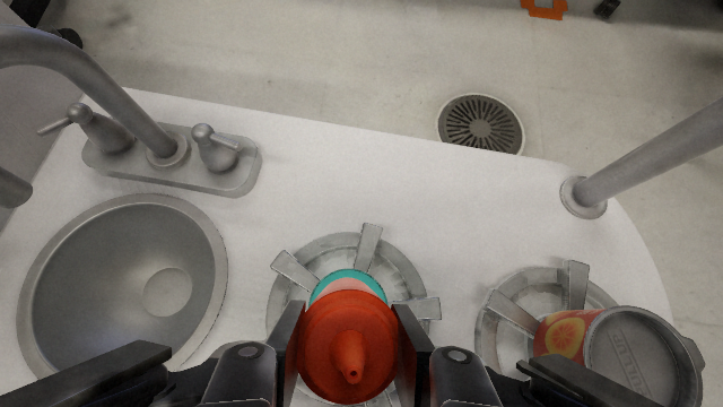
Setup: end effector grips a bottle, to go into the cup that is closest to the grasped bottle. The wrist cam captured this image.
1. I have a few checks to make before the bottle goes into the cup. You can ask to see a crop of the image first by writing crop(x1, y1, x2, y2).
crop(200, 180, 400, 380)
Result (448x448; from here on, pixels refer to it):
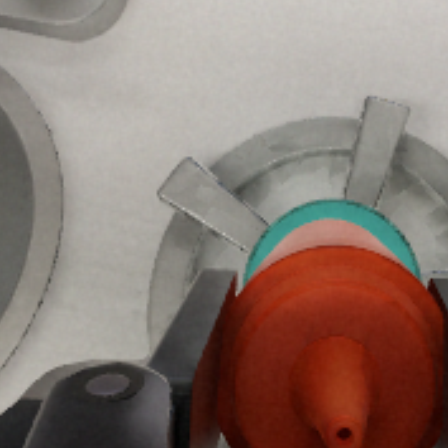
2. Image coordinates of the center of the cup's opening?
(332, 289)
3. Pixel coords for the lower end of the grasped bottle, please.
(329, 287)
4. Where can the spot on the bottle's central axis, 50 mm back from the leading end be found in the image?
(331, 324)
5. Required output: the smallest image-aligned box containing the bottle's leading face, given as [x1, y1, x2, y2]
[263, 218, 396, 357]
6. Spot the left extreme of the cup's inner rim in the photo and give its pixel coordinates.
(245, 289)
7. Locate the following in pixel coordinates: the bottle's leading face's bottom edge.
(328, 357)
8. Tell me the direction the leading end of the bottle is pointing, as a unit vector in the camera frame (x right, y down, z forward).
[-0.05, 0.18, 0.98]
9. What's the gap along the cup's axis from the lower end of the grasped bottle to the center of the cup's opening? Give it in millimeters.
Unclear when looking along the axis: about 0 to 6 mm. A side view would help.
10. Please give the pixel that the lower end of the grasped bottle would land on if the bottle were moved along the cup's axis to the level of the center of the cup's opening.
(330, 287)
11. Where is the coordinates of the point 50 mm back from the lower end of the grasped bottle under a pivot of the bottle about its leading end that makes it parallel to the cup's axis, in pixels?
(327, 278)
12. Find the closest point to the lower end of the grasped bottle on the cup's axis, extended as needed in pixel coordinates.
(332, 288)
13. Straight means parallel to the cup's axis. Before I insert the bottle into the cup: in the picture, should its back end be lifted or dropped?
Lifted
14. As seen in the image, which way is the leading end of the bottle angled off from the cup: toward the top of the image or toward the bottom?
top
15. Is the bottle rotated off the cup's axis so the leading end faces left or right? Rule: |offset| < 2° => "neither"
neither
